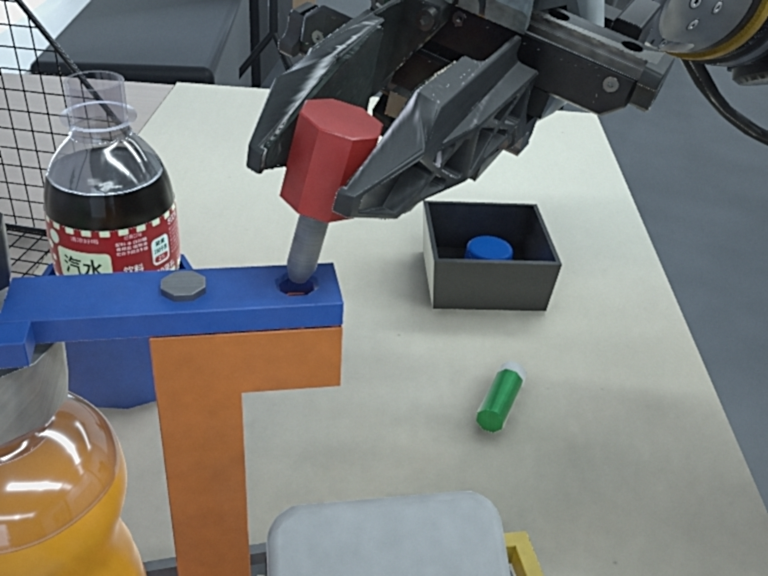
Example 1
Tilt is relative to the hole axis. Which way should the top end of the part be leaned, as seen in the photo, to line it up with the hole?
Left
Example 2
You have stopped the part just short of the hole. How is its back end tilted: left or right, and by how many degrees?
Right, 13°
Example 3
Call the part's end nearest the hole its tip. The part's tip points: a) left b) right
a
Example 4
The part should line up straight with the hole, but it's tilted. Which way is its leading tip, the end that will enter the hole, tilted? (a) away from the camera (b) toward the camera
a
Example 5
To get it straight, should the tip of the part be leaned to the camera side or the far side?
Lean it 2° to the camera side.
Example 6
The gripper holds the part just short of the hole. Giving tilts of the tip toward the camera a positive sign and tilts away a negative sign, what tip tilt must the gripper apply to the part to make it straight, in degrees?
+2°
